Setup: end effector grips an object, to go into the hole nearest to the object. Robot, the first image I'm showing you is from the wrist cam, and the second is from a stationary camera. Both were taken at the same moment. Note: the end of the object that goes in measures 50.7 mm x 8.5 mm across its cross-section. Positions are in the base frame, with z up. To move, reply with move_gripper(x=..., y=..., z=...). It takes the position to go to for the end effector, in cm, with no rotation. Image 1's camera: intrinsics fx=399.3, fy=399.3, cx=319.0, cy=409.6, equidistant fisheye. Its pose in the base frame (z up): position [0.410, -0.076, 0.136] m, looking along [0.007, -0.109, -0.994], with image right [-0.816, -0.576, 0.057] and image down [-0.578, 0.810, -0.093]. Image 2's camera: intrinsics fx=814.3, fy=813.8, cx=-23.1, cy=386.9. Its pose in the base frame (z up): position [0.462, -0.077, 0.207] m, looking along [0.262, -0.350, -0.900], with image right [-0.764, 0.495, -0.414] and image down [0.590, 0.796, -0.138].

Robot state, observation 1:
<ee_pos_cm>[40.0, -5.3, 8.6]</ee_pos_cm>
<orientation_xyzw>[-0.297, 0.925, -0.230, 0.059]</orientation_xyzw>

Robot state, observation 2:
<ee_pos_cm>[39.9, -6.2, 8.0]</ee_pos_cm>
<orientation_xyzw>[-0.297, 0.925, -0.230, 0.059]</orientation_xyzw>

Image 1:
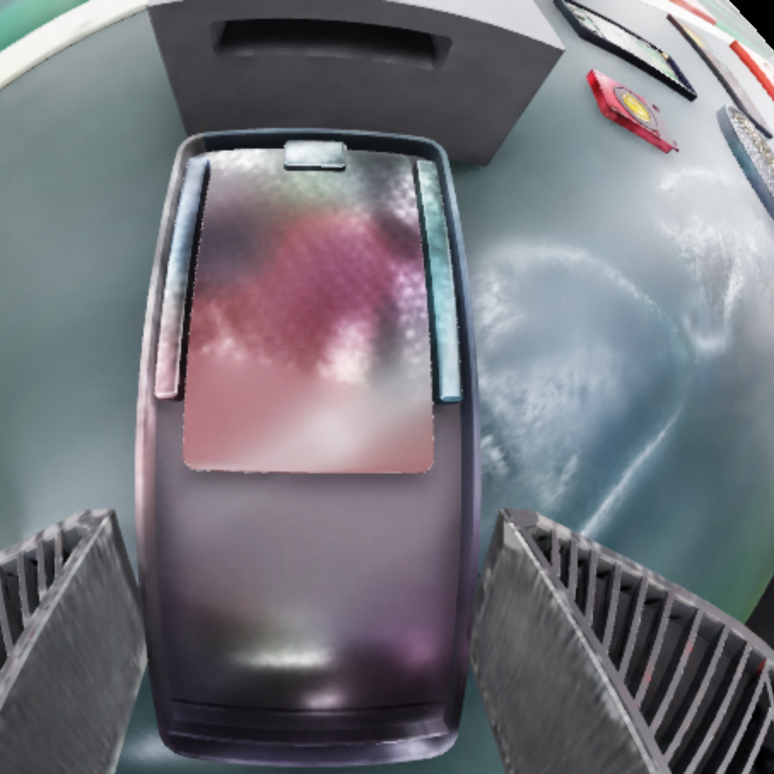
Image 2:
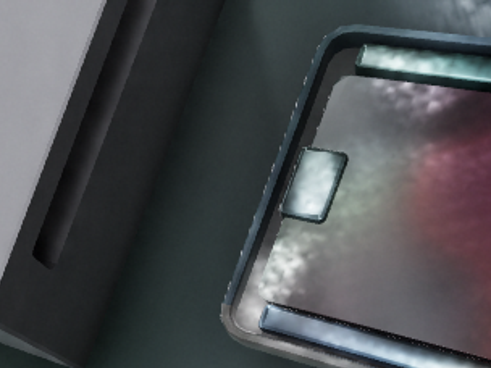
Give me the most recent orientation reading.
[-0.297, 0.925, -0.230, 0.059]

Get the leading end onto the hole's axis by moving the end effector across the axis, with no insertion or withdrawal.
move_gripper(x=39.7, y=-6.4, z=8.7)
